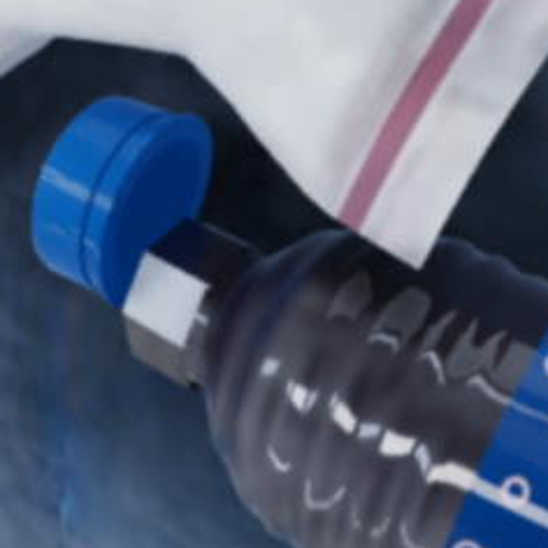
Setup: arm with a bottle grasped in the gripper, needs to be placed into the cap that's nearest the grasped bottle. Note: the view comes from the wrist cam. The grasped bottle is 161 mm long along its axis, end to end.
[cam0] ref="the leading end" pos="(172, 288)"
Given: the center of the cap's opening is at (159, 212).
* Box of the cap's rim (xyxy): [114, 139, 200, 286]
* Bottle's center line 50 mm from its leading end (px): (401, 408)
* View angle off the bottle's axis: 55.5°
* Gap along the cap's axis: 5 mm
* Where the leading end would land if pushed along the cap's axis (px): (152, 279)

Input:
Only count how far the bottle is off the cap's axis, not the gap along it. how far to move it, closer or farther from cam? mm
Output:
closer, 8 mm

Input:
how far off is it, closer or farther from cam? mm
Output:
farther, 8 mm

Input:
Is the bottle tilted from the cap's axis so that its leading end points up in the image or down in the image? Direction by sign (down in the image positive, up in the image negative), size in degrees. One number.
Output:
-3.6

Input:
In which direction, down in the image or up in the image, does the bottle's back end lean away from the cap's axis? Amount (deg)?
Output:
Down, 3.6°

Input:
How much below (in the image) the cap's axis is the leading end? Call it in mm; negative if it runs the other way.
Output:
11

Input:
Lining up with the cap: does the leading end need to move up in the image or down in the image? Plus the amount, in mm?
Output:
Up, 11 mm

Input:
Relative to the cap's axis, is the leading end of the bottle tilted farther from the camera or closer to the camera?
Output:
Farther
